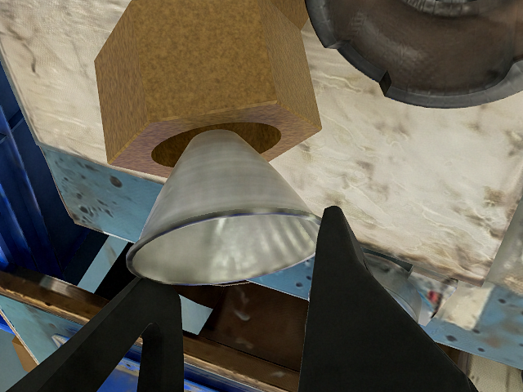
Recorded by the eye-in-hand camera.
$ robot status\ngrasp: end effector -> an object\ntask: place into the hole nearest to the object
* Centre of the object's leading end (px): [214, 143]
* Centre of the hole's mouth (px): [217, 147]
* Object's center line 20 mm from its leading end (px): [225, 212]
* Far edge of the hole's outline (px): [220, 165]
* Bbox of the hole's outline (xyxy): [151, 122, 281, 168]
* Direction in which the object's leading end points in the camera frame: [-0.16, -0.90, 0.41]
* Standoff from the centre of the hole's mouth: 2.3 mm
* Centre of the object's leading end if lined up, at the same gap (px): [218, 155]
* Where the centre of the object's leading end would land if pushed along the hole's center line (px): [213, 135]

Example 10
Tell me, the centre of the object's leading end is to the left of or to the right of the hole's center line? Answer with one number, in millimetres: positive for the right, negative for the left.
-0.4

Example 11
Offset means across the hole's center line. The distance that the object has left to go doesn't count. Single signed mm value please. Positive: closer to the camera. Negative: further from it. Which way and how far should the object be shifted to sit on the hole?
-10.8

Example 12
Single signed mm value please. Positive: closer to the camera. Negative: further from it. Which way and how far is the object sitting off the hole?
10.8

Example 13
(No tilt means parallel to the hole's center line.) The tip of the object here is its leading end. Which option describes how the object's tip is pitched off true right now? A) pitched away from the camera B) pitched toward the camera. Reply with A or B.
A

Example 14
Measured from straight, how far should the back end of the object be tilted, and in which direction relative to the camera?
12°, away from the camera

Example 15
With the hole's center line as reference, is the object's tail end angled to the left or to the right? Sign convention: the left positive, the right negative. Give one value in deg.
1
